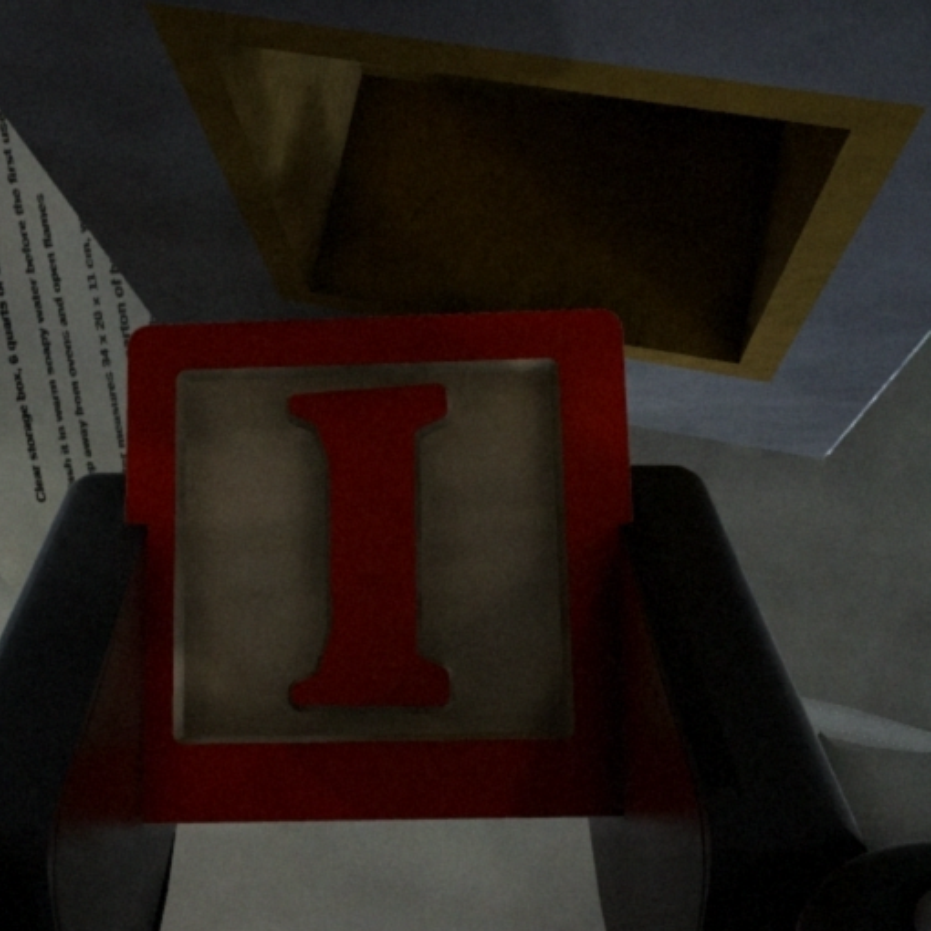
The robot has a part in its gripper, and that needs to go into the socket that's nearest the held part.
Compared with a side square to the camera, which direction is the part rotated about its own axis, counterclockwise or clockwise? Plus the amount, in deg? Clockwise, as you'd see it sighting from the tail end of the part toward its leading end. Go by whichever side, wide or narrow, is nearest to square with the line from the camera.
counterclockwise, 1 deg
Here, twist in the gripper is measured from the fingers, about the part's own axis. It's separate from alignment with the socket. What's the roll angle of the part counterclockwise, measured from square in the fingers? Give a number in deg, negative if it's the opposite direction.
1
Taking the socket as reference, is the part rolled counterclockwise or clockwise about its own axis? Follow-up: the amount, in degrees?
clockwise, 4 deg
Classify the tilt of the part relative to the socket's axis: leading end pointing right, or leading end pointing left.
left
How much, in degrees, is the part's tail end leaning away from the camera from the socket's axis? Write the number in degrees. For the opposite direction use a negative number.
-1
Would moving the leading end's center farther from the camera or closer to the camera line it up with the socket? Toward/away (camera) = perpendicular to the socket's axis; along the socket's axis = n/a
closer
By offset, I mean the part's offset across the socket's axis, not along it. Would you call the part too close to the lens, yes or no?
No
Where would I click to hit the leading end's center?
(380, 393)
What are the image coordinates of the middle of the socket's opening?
(517, 229)
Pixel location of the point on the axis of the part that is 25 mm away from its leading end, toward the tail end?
(387, 750)
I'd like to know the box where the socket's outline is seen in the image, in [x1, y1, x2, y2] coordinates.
[207, 40, 851, 364]
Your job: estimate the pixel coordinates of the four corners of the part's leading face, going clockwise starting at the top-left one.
(127, 325), (622, 307), (566, 444), (208, 455)
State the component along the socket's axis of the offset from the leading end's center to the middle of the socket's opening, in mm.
7.3 mm
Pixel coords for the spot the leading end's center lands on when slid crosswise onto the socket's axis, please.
(492, 344)
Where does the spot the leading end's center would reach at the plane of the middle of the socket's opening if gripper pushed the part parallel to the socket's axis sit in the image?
(402, 296)
